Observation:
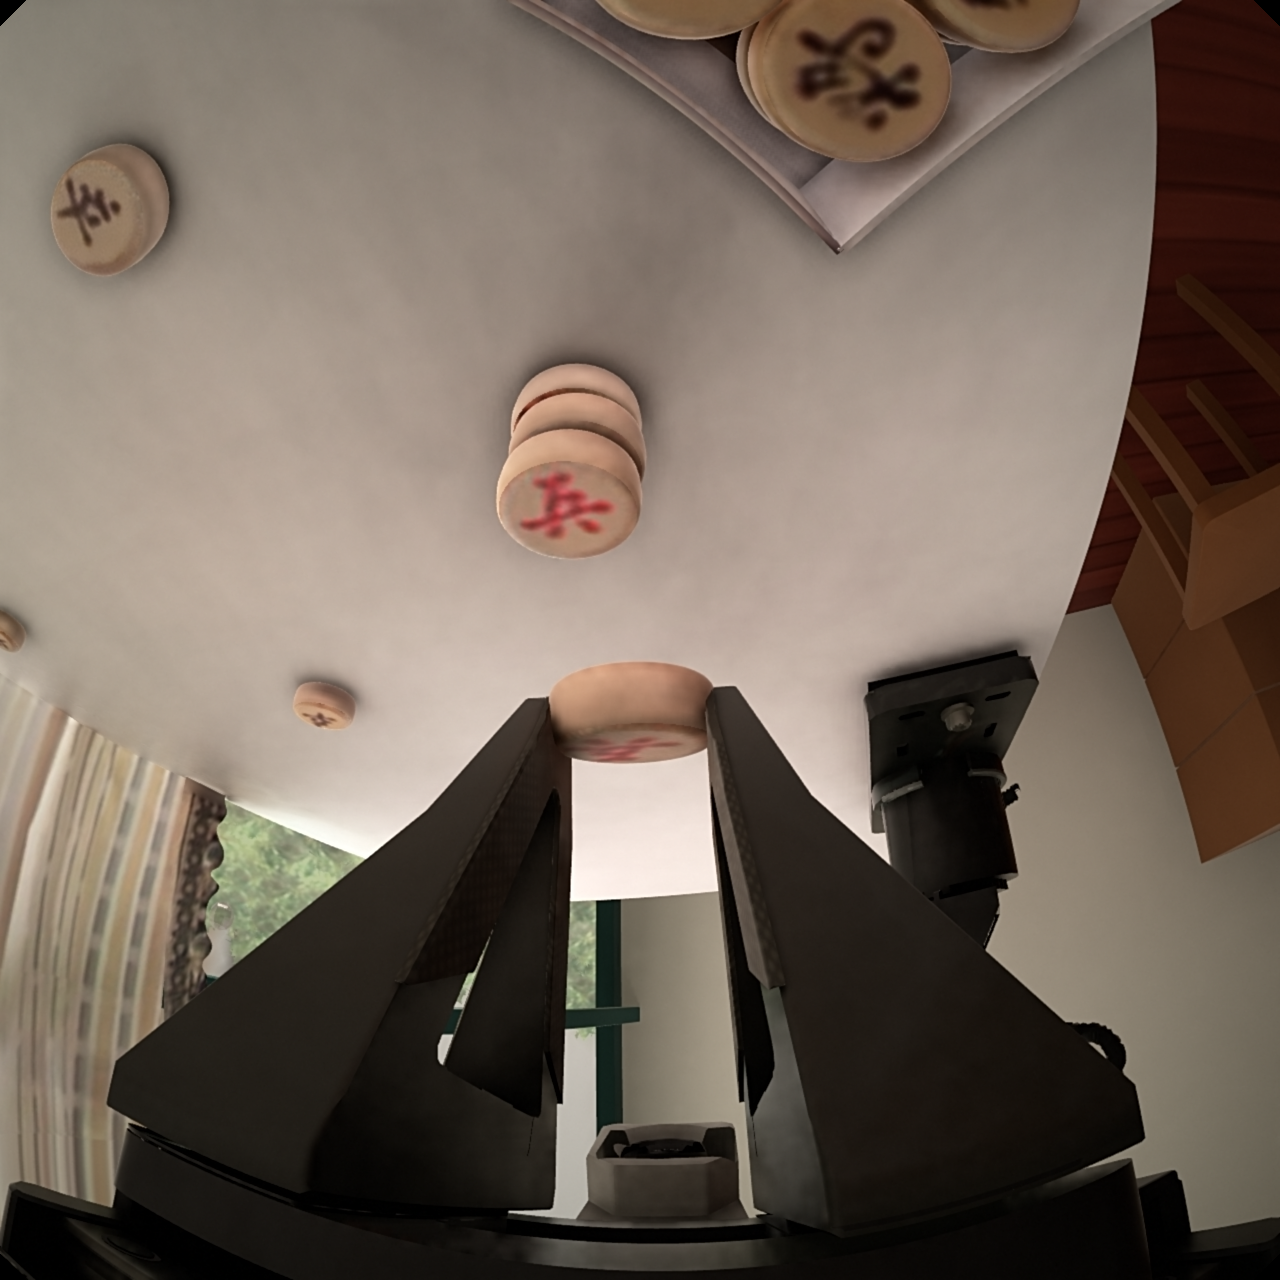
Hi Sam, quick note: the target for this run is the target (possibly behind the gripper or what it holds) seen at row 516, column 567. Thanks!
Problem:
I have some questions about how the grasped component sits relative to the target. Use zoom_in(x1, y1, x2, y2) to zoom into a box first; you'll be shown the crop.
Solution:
zoom_in(410, 330, 810, 730)
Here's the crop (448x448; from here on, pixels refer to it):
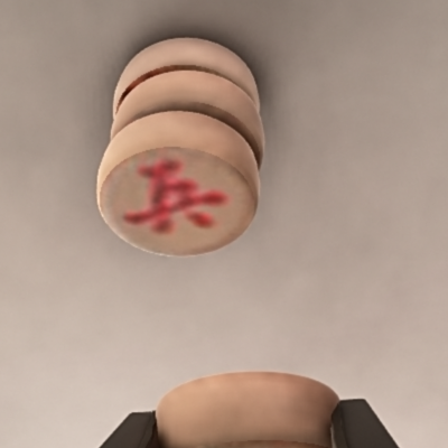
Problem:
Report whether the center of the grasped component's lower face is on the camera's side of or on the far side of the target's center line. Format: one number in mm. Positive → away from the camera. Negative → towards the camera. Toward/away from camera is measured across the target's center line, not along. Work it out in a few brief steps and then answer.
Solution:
Leading end at [248, 400], target at [176, 209]
Gap along the axis ≈ 30.6 mm
Pushed straight on, it lands at [247, 239]
Its miss has a component of 27.9 px away from the camera
Scale that way ≈ 4.18 px/mm
Offset = 27.9 / 4.18 = 6.7 mm
=> 6.7
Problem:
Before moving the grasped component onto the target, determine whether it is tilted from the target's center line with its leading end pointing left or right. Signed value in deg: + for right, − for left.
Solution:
-2
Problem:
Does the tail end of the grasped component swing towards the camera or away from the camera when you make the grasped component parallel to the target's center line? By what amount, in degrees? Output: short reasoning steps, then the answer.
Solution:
If it were straight, the grasped component would be seen about 61° from end-on
It's seen about 71° from end-on
Its tail end leans 71 - 61 = 10° away from the camera, so its leading end points towards the camera
=> 10° towards
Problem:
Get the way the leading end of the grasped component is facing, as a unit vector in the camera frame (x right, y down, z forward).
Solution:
[-0.04, -0.92, 0.40]
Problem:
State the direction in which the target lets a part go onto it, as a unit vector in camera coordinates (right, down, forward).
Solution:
[-0.01, -0.84, 0.55]
